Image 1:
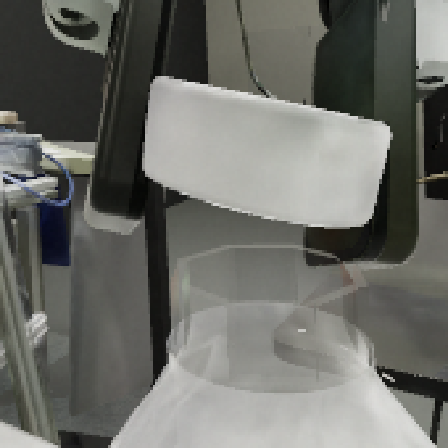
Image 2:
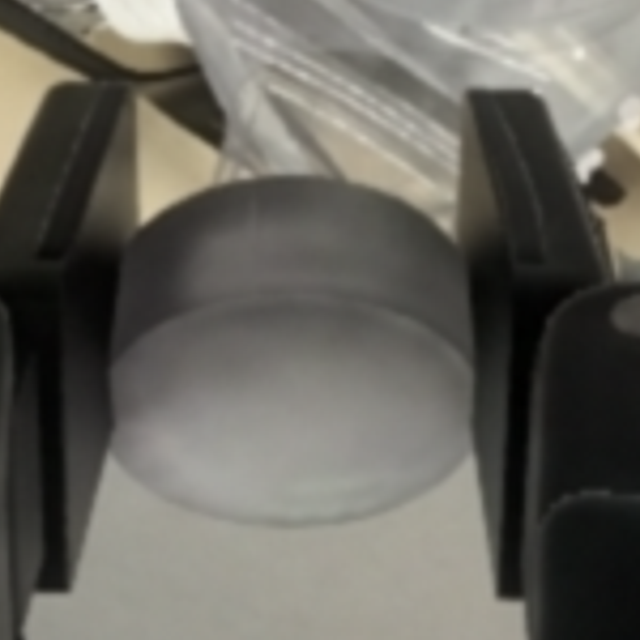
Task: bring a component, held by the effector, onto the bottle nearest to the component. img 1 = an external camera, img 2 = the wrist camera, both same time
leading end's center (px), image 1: (247, 191)
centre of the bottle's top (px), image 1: (263, 270)
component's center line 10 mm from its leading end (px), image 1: (264, 114)
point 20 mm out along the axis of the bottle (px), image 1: (255, 111)
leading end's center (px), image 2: (291, 296)
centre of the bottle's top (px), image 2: (333, 227)
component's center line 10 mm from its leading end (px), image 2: (291, 400)
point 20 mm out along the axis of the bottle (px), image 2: (271, 416)
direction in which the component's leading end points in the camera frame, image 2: [-0.01, -0.62, 0.79]
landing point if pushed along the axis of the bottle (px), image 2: (320, 210)
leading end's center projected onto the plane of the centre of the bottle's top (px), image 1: (250, 267)
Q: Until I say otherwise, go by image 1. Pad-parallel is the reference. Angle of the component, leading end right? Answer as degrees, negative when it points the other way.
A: -1
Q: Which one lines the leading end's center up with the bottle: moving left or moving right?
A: right
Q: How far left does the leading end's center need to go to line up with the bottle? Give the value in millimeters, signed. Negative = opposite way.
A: -1.5
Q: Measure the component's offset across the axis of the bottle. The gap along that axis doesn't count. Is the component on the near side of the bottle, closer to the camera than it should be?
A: No
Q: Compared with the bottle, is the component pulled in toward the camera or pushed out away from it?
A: Pushed out
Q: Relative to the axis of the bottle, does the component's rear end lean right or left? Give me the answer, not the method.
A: right
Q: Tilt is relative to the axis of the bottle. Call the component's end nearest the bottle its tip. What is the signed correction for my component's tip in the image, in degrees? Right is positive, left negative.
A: 15°
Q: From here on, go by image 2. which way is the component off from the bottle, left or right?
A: left
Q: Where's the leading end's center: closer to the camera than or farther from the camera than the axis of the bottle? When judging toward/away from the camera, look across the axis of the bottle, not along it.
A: closer
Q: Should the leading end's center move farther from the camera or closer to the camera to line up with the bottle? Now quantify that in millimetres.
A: 1.5 mm farther
